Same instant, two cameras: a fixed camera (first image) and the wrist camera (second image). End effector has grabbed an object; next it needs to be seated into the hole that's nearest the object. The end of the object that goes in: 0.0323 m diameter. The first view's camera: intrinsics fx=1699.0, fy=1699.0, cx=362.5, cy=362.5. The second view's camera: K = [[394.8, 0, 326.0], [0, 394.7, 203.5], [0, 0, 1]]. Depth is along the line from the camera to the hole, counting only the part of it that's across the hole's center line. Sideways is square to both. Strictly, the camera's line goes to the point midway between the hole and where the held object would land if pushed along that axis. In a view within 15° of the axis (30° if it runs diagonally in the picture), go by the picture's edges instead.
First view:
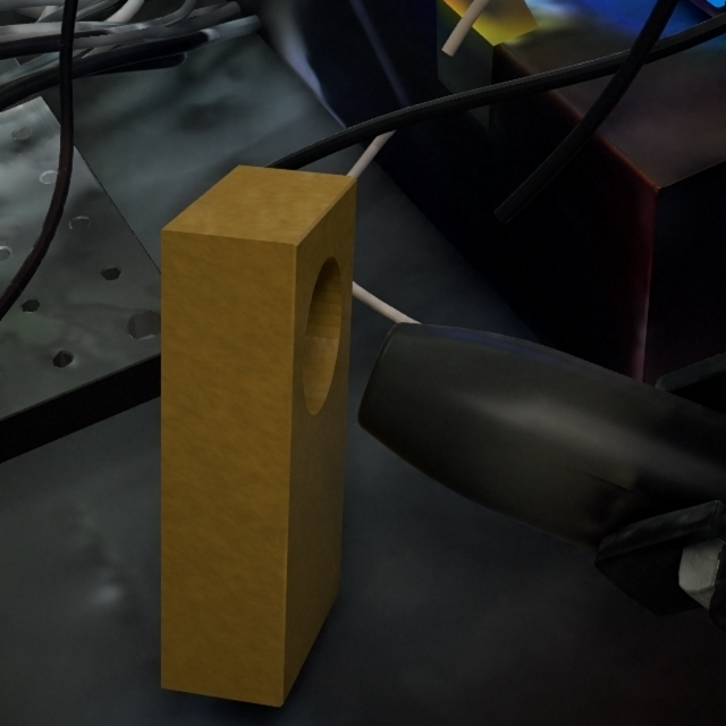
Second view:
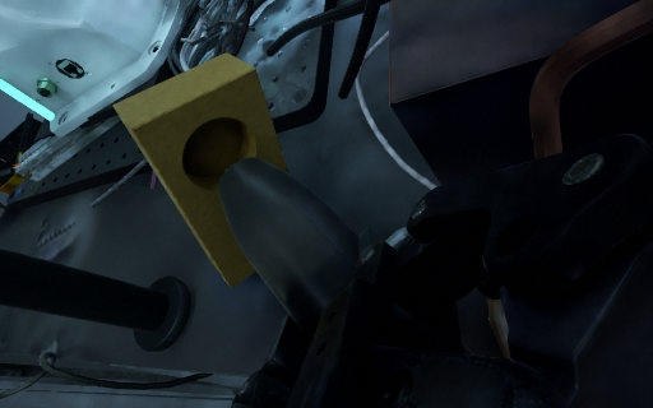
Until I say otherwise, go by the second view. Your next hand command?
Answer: Tilt the object's rear end 4.9 deg toward the top of the picture and 14.7 deg nearer to the camera, pivoting on its leading end. Move the object 1.4 mm toward the top of the picture and 7.7 mm nearer to the camera. Then guide it straight in.
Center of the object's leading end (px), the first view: (374, 372)
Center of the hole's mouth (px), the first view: (323, 335)
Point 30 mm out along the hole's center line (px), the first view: (455, 351)
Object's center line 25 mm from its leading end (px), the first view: (478, 412)
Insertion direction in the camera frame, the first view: [-0.97, -0.12, 0.19]
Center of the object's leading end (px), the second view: (241, 178)
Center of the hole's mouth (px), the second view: (221, 155)
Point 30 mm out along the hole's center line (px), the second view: (253, 184)
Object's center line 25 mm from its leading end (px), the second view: (273, 214)
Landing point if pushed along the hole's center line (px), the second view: (229, 167)
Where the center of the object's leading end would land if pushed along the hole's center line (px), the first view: (323, 365)

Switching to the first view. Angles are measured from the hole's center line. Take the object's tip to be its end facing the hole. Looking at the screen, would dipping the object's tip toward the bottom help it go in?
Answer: Yes

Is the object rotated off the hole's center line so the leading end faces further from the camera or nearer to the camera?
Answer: Nearer

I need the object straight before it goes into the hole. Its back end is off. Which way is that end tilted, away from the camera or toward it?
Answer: Away from the camera.
